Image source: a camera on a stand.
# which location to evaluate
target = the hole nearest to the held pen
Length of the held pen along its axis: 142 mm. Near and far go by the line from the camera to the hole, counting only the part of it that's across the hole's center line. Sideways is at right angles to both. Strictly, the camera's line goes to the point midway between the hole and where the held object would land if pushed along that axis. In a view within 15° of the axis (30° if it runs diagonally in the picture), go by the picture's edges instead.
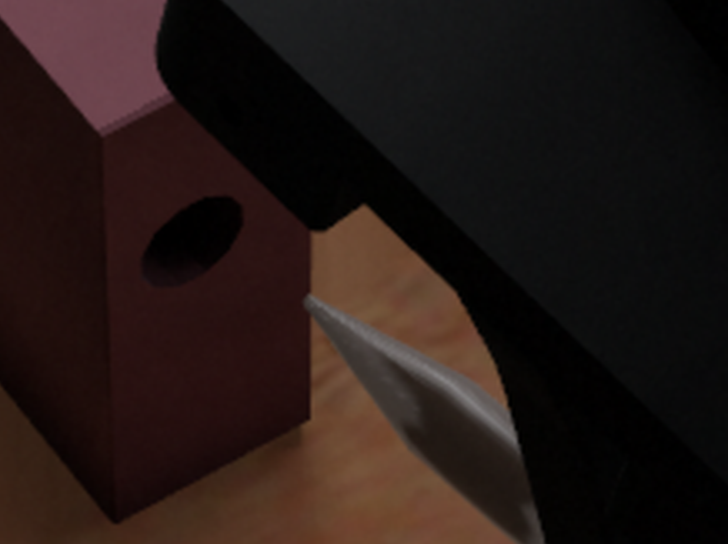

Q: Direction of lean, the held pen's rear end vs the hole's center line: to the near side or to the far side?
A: far side
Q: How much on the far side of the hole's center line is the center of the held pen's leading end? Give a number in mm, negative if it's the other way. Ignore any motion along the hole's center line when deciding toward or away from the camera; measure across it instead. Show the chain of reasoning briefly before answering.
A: Leading end at (306, 299), hole at (192, 242)
Gap along the axis ≈ 15.1 mm
Pushed straight in, it lands at (206, 181)
Its miss has a component of 36.5 px to the near side
Scale that way ≈ 6.17 px/mm
Offset = 36.5 / 6.17 = 5.9 mm
So: -5.9
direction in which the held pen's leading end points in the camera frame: [-0.69, -0.61, 0.39]
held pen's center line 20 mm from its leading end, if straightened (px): (443, 459)
